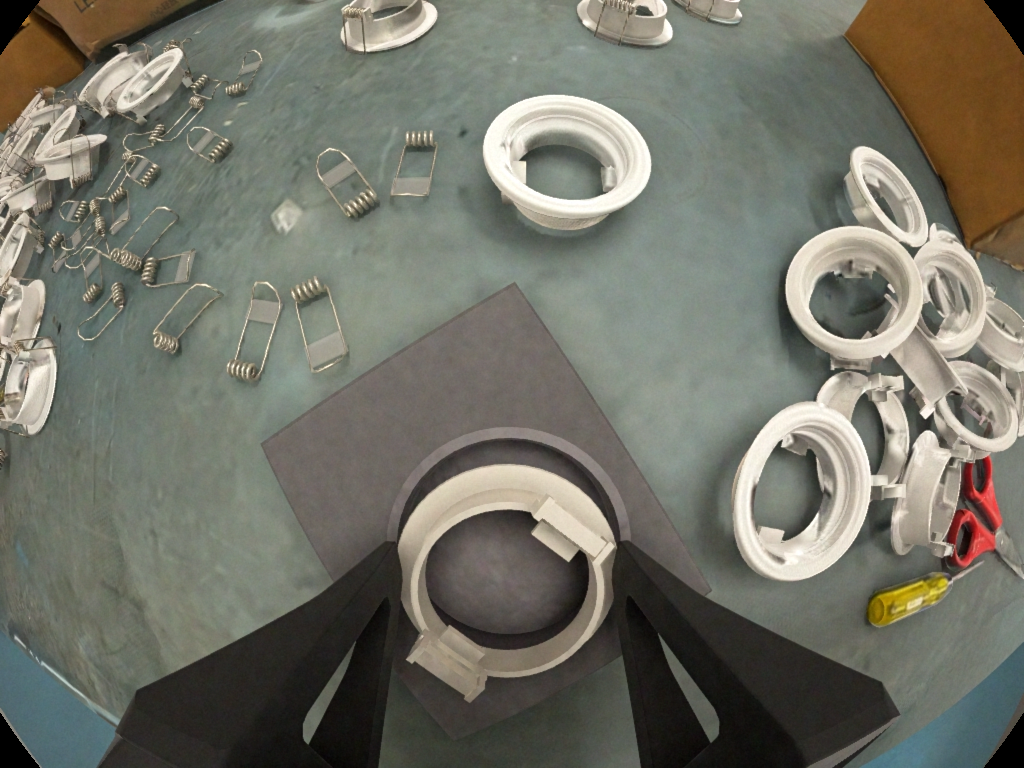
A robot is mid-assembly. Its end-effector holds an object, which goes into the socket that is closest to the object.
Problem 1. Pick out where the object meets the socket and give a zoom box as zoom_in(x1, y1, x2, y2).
zoom_in(270, 318, 720, 768)
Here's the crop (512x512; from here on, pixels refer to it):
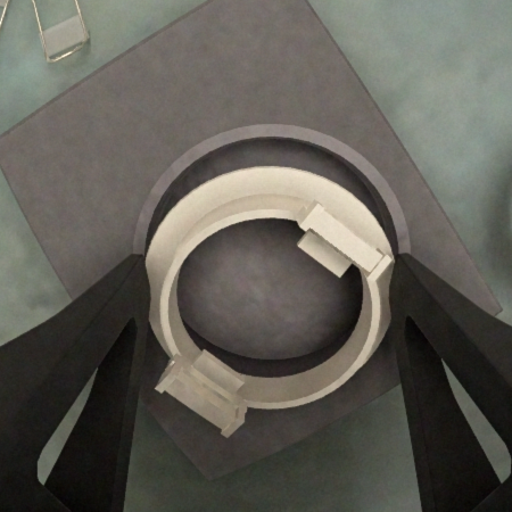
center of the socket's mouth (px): (271, 264)
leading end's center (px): (269, 291)
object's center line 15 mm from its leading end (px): (270, 311)
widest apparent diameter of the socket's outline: 255 px
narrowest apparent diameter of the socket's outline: 241 px
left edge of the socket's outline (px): (144, 260)
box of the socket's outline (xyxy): [145, 136, 398, 378]
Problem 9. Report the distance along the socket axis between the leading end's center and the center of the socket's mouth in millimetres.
Can't tell exactly from nearly end-on: about 1 to 14 mm. A side view would help.
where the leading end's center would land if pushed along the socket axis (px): (269, 288)
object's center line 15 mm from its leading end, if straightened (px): (269, 310)
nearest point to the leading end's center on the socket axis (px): (271, 267)
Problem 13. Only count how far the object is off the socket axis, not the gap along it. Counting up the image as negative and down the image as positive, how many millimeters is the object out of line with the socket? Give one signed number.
+6.2 mm
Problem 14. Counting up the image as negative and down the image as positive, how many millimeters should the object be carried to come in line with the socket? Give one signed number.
-6.2 mm
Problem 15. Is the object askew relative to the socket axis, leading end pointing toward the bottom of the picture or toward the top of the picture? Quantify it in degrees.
up, 1 degree
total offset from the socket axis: 6.2 mm
